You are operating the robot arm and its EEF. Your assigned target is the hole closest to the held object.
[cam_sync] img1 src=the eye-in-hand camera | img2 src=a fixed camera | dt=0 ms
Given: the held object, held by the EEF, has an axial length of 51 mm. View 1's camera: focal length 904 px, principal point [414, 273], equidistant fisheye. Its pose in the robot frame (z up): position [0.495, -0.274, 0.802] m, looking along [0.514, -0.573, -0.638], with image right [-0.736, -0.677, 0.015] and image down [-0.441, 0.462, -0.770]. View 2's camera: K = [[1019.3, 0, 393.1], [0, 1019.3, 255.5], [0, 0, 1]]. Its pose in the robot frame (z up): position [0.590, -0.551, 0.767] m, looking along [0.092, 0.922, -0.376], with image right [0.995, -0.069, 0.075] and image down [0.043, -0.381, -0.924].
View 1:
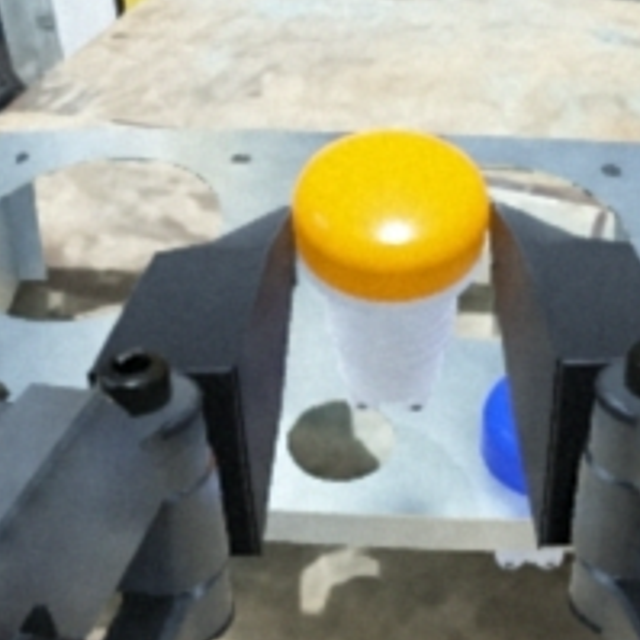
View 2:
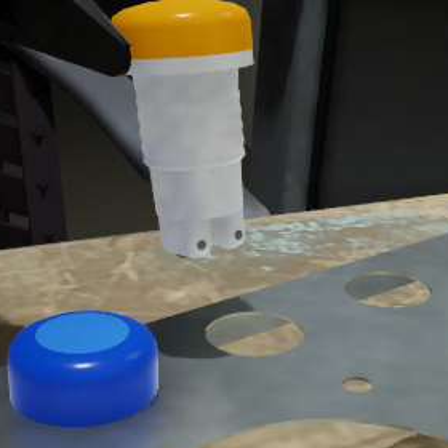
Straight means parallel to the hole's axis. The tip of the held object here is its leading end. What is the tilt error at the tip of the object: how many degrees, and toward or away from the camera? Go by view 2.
7° toward the camera
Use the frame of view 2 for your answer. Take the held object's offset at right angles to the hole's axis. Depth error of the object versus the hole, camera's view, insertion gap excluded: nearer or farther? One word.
nearer
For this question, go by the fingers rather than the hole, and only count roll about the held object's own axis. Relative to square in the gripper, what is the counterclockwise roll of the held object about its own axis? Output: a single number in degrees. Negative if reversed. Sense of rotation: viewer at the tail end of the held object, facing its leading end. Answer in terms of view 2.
-3
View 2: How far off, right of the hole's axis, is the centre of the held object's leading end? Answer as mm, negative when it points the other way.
-10.9
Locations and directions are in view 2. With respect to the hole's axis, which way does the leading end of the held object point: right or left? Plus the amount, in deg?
right, 6 degrees
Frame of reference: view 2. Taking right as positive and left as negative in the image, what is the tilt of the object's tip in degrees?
6°
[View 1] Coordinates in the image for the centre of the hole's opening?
[340, 439]
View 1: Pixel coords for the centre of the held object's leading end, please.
[390, 388]
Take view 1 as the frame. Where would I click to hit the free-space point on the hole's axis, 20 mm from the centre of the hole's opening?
[335, 368]
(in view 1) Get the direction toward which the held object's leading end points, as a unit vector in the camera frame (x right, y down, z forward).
[-0.02, 0.66, 0.76]
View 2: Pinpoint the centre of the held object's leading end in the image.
[204, 250]
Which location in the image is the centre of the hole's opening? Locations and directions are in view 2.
[255, 332]
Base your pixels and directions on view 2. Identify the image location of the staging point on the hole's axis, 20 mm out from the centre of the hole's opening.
[257, 248]
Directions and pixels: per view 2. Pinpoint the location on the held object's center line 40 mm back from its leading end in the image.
[184, 55]
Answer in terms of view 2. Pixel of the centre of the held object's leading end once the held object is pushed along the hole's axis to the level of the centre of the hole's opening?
[204, 337]
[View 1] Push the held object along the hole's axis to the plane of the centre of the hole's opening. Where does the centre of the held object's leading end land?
[390, 459]
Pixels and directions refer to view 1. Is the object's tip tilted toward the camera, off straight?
No.
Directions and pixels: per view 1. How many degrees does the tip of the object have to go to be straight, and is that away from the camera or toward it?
9°, toward the camera
